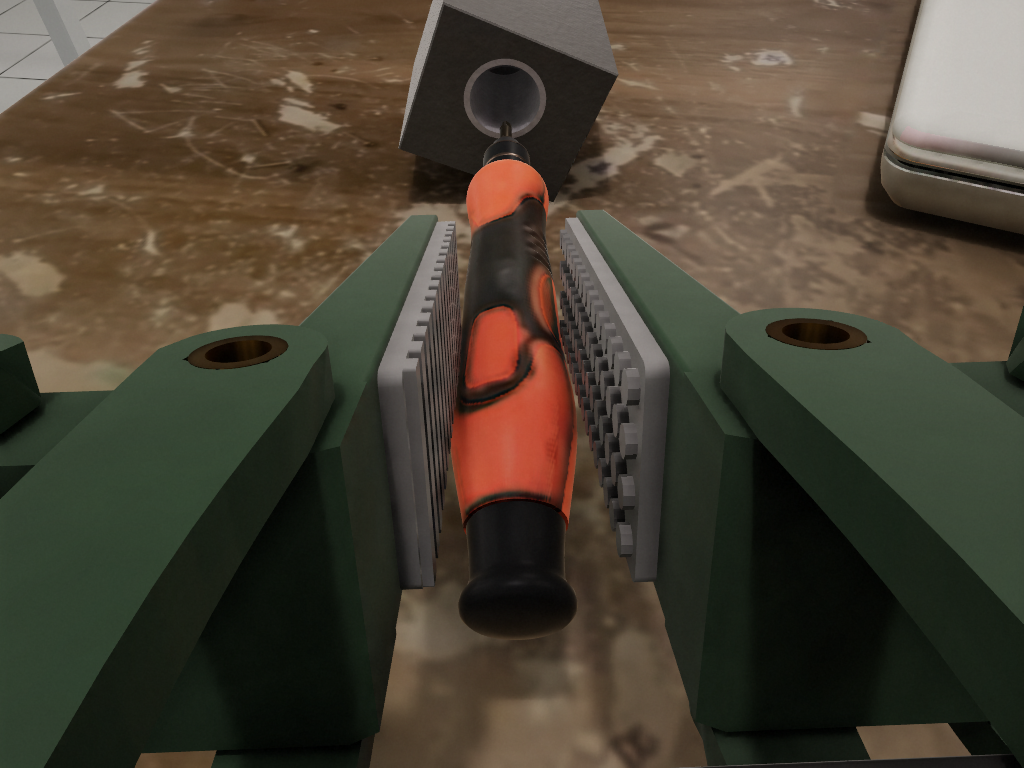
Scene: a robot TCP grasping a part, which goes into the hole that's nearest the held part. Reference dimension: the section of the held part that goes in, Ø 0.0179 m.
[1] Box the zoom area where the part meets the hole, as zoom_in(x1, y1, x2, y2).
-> zoom_in(330, 0, 650, 320)
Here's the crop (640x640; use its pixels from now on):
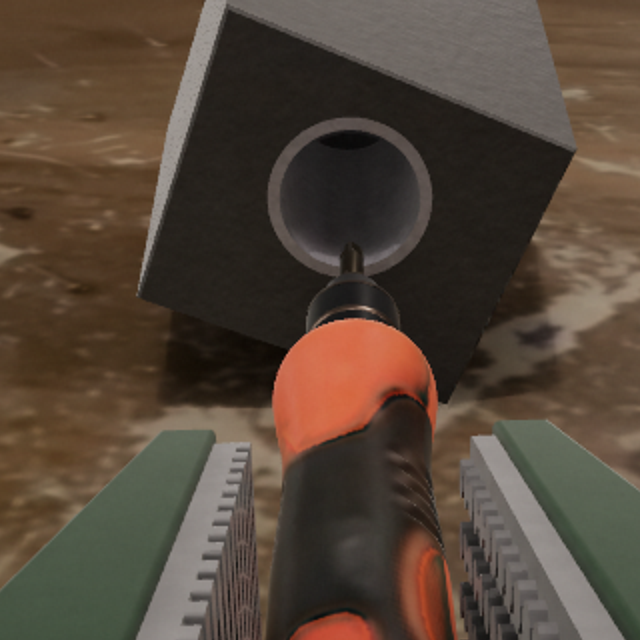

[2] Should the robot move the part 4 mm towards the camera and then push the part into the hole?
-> No. That move goes the wrong way. Shift the part 4 mm away from the camera. Then slide it straight in.
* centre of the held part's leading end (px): (351, 244)
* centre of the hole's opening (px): (349, 201)
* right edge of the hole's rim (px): (420, 199)
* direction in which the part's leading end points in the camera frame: [-0.02, -0.75, 0.66]
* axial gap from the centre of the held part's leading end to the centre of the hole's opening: 21 mm
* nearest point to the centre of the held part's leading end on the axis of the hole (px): (351, 275)
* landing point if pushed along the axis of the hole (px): (349, 171)
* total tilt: 1°
